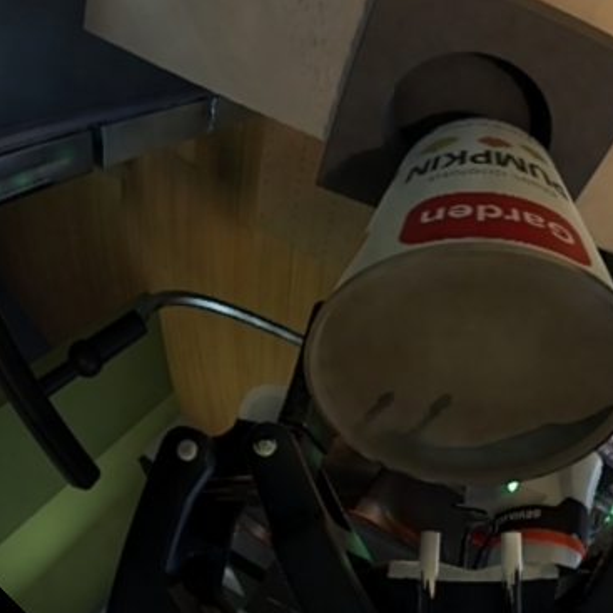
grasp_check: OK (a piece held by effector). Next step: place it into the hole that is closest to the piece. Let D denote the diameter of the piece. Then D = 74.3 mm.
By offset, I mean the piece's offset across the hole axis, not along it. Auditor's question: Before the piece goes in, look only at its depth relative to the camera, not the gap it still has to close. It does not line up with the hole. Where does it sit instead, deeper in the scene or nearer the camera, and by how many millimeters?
Deeper in the scene, 24.2 mm
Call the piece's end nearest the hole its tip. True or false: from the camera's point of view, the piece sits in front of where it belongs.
False
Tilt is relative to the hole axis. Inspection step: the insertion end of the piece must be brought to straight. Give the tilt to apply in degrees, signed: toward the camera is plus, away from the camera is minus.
14.2°
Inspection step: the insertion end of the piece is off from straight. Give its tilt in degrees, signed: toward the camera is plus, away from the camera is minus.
-14.2°
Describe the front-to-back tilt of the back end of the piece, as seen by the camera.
Leaning toward the camera
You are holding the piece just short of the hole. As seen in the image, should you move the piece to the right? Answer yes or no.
No
